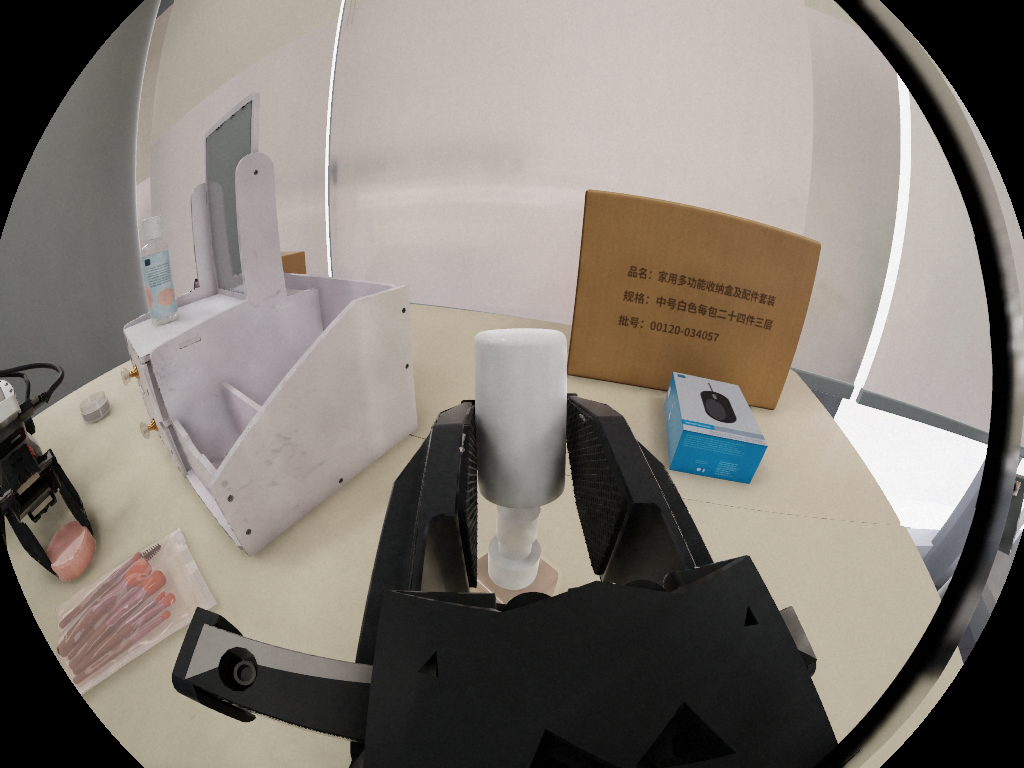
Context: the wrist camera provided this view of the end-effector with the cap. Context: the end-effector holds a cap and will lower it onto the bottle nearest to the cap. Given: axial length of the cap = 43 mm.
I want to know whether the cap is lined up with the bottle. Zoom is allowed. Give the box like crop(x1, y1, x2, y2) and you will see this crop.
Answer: crop(320, 260, 730, 670)
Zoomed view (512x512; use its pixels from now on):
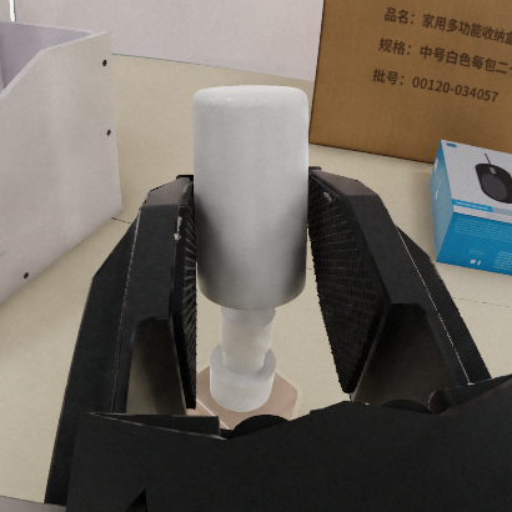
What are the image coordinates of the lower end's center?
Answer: [251, 282]
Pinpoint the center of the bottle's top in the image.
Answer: [248, 307]
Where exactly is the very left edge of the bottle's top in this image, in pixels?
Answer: [221, 304]
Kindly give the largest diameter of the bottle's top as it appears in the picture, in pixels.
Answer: 55 px
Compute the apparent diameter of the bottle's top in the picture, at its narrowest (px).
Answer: 39 px
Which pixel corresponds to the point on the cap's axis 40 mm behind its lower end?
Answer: [249, 101]
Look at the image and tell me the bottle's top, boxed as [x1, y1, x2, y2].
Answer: [221, 288, 275, 327]
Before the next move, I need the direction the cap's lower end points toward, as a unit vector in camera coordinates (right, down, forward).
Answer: [0.02, 0.98, 0.22]
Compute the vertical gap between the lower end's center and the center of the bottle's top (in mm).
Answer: 17.6 mm
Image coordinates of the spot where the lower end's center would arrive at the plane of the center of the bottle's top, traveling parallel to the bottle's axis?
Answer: [246, 333]
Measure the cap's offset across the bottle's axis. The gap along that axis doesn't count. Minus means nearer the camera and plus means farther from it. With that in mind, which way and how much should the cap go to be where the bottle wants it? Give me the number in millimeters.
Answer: +9.0 mm
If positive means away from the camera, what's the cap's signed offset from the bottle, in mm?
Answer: -9.0 mm
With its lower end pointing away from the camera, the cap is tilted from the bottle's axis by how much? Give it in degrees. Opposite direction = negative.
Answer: -14
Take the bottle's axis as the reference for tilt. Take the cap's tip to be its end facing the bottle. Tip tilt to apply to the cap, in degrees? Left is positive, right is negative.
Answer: +5°
